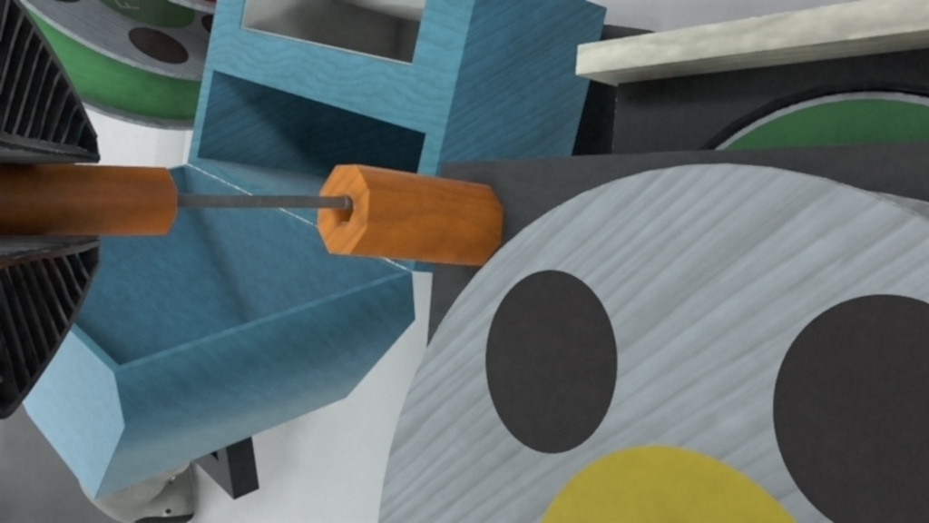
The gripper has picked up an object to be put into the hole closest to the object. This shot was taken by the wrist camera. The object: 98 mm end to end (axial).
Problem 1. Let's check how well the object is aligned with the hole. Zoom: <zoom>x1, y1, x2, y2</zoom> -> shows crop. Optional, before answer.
<zoom>220, 110, 430, 320</zoom>
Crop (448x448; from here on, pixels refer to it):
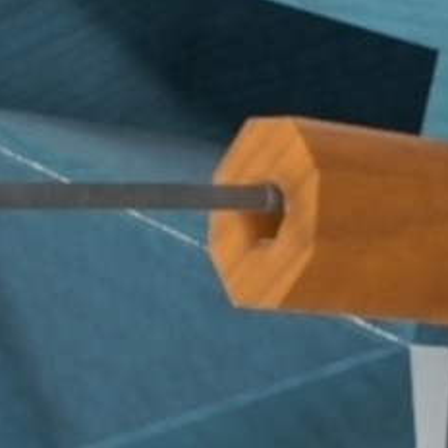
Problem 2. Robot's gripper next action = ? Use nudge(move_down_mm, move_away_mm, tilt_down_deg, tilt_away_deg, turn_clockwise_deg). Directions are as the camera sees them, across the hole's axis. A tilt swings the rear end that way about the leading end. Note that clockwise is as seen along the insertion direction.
nudge(2.0, 5.2, -6, 1, 0)
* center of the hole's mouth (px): (260, 212)
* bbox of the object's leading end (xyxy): [272, 182, 290, 213]
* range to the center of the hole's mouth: 25.0 cm
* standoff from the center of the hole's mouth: 0.9 mm
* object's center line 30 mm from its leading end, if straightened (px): (45, 167)
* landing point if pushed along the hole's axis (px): (288, 198)
